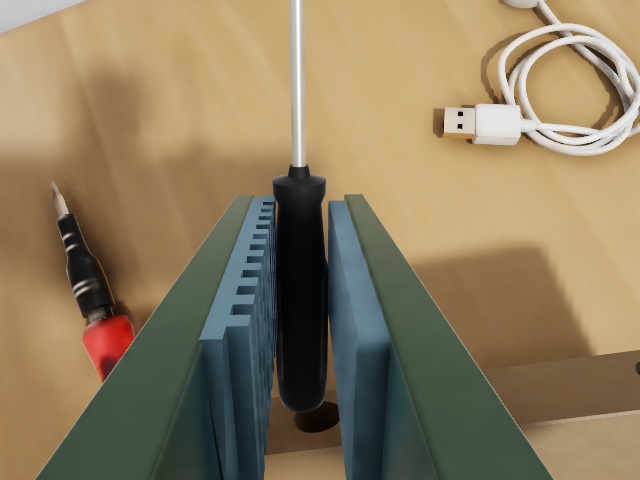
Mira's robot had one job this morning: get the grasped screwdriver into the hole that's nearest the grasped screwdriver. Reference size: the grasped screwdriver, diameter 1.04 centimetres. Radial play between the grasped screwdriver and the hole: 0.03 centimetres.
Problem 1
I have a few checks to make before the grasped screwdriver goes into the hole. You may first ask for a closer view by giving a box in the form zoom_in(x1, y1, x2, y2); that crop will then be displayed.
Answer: zoom_in(140, 190, 420, 470)
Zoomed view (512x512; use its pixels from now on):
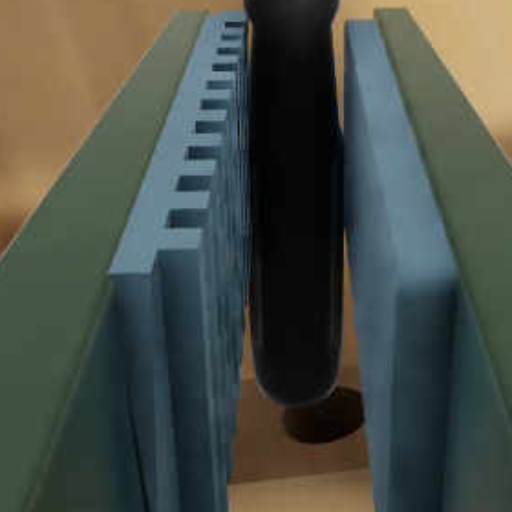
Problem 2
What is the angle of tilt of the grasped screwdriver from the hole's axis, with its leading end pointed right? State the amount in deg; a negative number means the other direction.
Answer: -8
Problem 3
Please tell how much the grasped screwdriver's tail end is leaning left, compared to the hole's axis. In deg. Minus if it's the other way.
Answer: -8
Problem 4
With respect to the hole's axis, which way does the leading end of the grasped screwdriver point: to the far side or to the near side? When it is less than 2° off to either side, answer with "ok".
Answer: far side
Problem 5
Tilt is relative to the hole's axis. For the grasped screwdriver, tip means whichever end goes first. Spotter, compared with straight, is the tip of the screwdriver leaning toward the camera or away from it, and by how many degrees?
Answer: Away from the camera, 10°
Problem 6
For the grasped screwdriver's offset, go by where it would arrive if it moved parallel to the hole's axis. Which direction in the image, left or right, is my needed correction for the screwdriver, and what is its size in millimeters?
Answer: Right, 2.6 mm
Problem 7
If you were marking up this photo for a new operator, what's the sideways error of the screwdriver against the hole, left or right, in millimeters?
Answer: Left, 2.6 mm
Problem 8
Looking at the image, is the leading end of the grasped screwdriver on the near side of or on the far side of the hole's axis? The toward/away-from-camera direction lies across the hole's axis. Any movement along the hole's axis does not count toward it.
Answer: near side
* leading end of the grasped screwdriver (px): (297, 384)
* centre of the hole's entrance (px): (325, 413)
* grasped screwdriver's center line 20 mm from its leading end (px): (294, 235)
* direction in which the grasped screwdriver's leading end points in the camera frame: [0.00, 0.93, 0.38]
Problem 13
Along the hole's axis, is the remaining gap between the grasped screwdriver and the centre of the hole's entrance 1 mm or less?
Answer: no
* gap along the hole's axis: 7.3 mm
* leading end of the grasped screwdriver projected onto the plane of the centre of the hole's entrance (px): (308, 439)
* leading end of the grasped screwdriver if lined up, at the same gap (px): (315, 360)
